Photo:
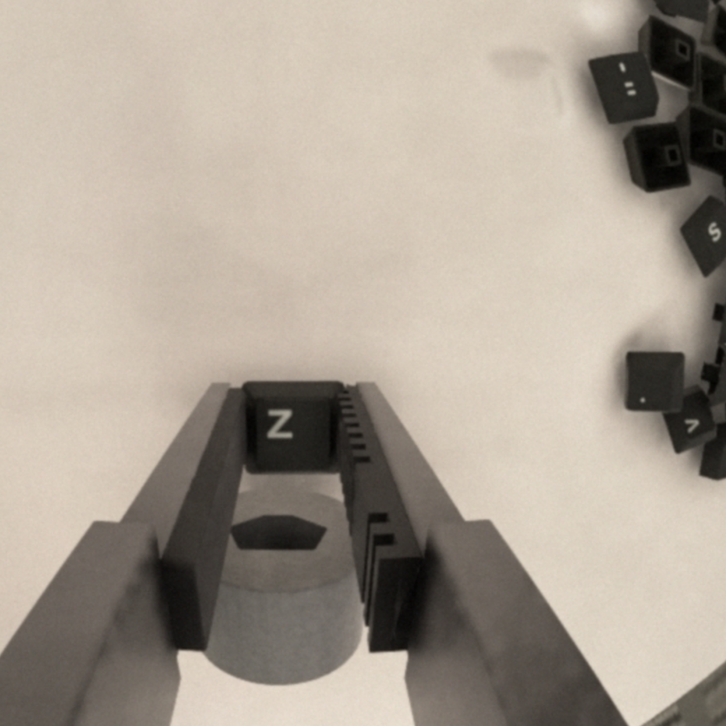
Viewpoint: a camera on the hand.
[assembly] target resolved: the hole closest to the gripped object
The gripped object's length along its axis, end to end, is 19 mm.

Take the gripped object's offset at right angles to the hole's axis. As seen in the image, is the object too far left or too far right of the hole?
Too far right

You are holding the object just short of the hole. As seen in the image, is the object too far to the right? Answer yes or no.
Yes

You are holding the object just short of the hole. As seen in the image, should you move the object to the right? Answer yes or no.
No

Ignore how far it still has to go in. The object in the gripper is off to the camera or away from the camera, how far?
Away from the camera, 3.3 mm.

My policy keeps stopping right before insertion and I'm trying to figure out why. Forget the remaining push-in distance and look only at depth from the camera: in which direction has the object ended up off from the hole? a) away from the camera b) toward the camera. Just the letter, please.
a

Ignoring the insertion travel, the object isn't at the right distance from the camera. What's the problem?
It's too far from the camera.
